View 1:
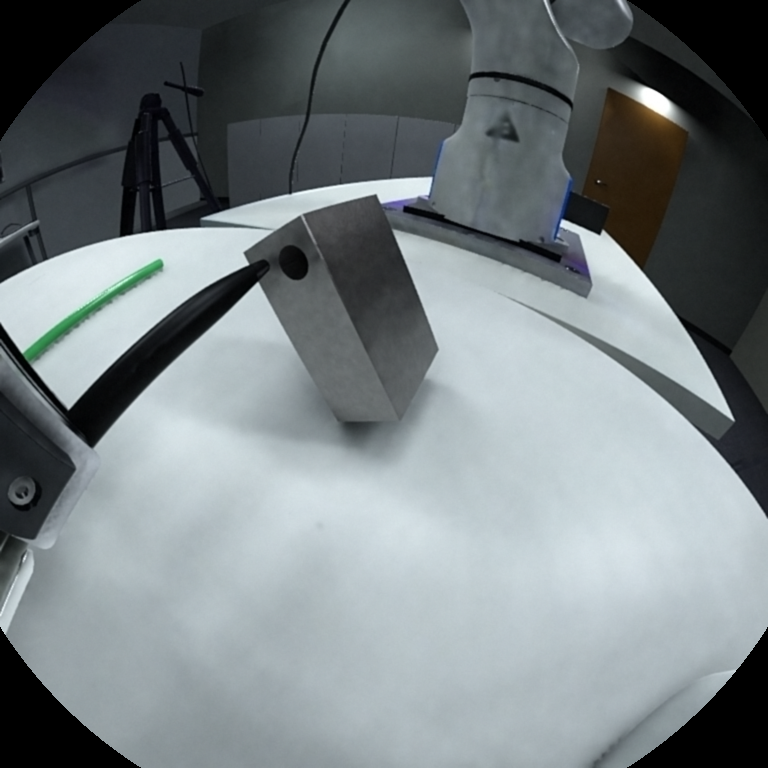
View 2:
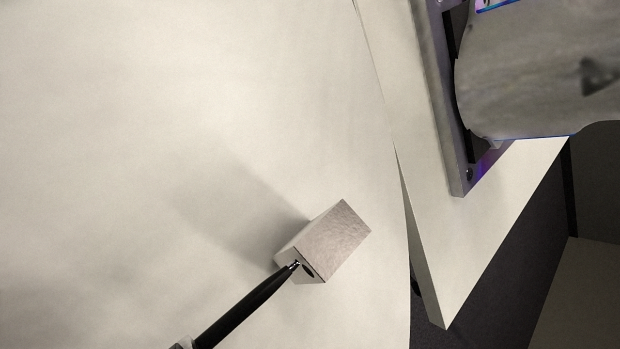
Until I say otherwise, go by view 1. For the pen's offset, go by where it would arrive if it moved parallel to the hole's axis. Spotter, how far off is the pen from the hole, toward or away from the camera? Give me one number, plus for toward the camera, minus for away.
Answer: -7.8 mm
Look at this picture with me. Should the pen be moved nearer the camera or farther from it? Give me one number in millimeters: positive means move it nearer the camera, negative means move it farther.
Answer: +7.8 mm
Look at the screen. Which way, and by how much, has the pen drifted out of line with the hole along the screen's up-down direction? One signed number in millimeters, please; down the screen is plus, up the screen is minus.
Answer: -2.9 mm
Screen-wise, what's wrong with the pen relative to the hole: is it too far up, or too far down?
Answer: It's too far up on the screen.
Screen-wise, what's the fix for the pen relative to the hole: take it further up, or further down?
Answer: Take it further down on the screen.
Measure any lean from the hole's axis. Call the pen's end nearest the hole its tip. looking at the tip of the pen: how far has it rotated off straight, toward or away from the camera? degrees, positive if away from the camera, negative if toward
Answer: -3°
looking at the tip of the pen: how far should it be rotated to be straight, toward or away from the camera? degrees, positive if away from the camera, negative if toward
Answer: +3°
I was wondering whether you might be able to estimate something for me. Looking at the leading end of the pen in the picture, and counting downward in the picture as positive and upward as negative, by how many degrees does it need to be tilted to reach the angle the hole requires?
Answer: +5°
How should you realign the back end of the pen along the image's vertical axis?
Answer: Tilt it up
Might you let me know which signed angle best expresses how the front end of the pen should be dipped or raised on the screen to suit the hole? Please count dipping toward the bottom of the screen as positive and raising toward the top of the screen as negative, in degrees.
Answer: +5°
